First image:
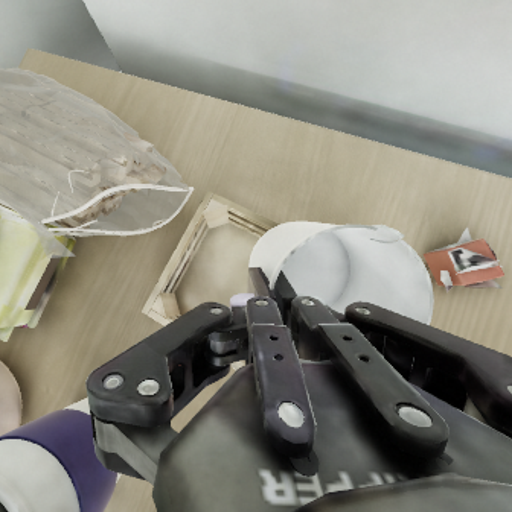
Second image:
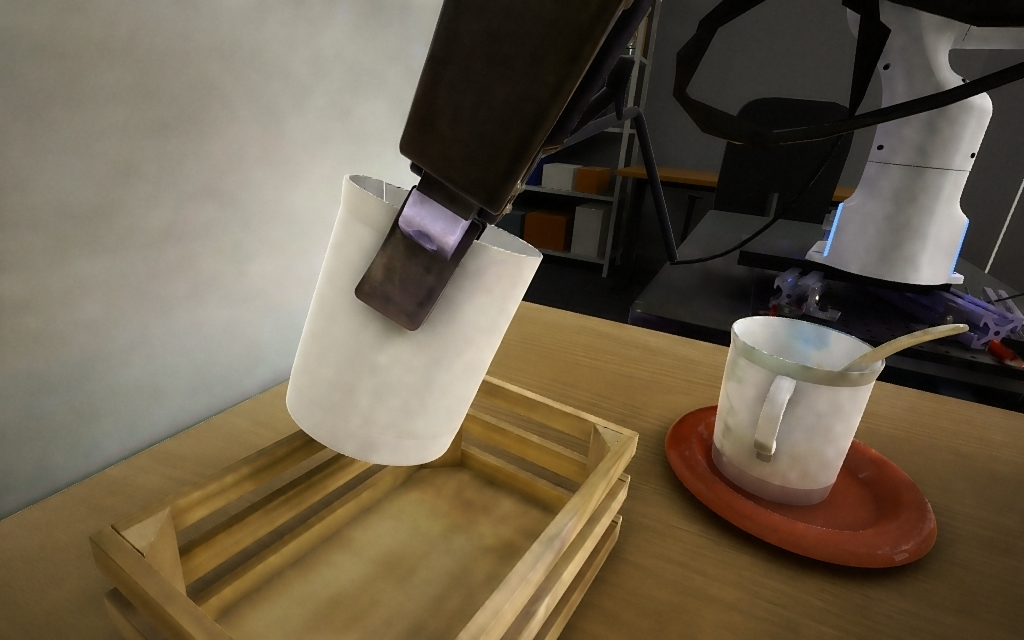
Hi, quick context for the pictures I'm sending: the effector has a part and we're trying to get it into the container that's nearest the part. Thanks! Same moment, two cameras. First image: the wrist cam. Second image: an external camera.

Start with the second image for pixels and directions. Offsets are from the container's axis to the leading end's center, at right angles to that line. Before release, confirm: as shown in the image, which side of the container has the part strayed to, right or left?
Left
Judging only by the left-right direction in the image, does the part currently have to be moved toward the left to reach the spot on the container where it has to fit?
No
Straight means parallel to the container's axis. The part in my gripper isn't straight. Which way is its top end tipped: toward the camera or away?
Away from the camera.
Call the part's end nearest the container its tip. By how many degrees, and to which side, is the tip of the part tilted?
19° to the left
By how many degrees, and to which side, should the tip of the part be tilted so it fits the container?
19° to the right
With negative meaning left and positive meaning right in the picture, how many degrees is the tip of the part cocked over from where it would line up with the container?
-19°
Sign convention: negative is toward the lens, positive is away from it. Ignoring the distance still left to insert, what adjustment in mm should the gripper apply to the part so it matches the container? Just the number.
-24.0
